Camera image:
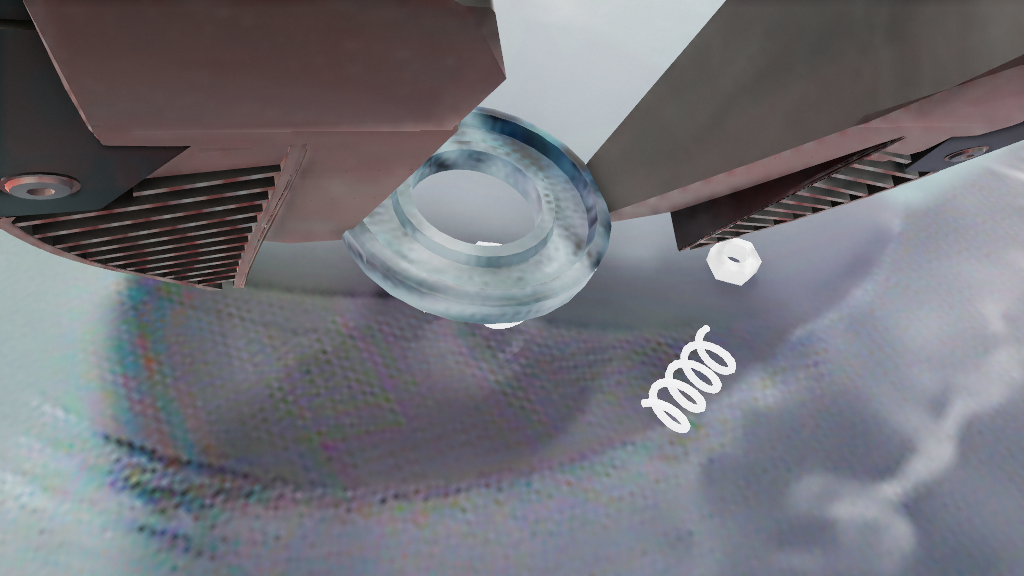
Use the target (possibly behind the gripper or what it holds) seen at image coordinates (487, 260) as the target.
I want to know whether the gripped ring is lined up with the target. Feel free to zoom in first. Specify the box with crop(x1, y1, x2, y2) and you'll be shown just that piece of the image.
crop(230, 0, 680, 450)
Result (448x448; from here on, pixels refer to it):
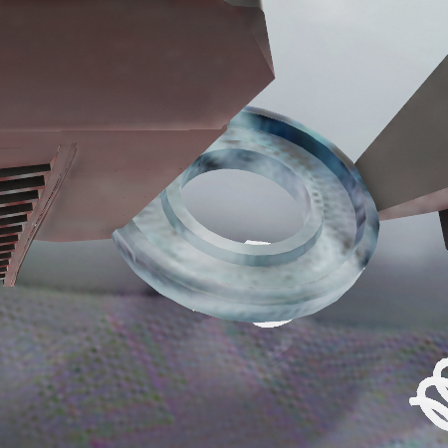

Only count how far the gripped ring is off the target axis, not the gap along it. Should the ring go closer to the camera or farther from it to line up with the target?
Closer

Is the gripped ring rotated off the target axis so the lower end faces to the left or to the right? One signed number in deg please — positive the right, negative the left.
-11

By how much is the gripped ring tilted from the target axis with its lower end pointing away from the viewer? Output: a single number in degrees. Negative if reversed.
-1

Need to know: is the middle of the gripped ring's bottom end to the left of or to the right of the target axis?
left

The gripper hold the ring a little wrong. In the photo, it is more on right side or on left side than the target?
Left side

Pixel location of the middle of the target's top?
x=256, y=259

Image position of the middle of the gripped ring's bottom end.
x=241, y=213

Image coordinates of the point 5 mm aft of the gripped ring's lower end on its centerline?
x=246, y=193

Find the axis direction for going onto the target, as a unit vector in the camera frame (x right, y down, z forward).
[-0.04, 0.60, 0.80]

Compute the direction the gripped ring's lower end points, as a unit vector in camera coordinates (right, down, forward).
[-0.23, 0.61, 0.76]

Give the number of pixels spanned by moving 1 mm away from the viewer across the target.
4.3

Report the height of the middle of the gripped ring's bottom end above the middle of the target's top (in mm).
7.2 mm

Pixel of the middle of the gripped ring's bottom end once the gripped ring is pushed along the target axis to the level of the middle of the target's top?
x=241, y=240
